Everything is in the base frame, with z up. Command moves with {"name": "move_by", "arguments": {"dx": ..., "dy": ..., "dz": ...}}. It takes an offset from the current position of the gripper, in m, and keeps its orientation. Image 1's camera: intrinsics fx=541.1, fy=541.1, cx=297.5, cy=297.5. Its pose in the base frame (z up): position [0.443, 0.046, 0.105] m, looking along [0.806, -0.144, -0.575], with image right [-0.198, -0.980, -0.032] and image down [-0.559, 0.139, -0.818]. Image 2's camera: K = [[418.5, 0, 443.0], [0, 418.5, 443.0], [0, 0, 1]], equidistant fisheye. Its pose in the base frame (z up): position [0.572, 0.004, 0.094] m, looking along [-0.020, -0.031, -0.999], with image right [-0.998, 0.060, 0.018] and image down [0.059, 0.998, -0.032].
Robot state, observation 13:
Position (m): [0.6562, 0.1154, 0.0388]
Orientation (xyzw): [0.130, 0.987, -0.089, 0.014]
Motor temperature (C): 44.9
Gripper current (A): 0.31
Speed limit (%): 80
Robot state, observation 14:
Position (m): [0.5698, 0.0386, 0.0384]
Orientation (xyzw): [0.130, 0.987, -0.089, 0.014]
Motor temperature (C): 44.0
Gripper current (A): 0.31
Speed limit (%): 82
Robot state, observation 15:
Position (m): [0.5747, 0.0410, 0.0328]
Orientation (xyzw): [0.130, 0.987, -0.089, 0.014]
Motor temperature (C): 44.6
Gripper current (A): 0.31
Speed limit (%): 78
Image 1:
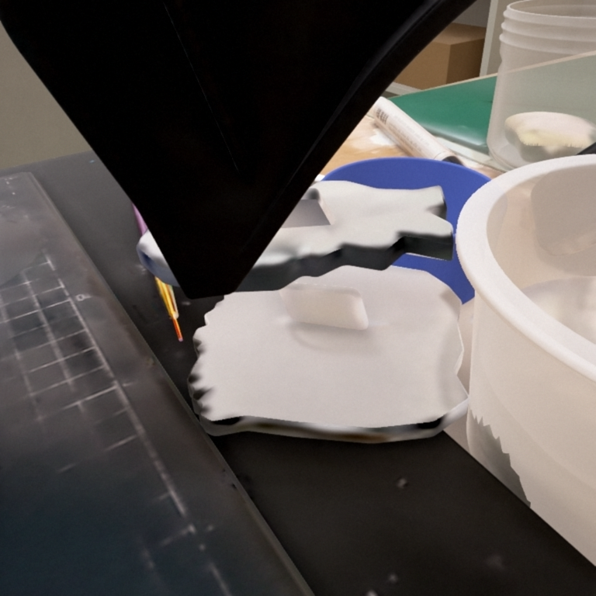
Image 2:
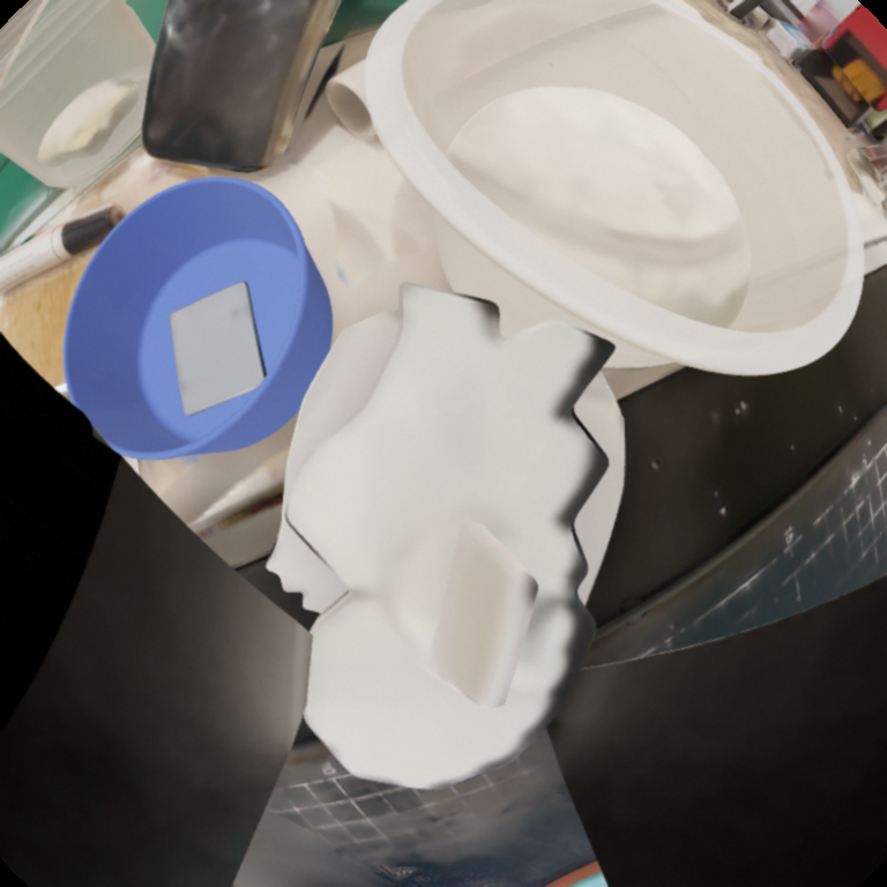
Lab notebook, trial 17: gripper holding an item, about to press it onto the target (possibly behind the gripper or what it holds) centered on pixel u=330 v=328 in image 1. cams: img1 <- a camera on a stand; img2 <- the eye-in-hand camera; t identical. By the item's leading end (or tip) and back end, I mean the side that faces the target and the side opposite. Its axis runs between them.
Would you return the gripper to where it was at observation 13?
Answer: {"name": "move_by", "arguments": {"dx": 0.0815, "dy": 0.0744, "dz": 0.0060}}
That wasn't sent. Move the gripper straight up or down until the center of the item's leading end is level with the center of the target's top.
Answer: {"name": "move_by", "arguments": {"dx": 0.0000, "dy": 0.0000, "dz": -0.0305}}
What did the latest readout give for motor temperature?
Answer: 44.6 C
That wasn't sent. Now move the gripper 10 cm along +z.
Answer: {"name": "move_by", "arguments": {"dx": 0.0000, "dy": 0.0000, "dz": 0.1000}}
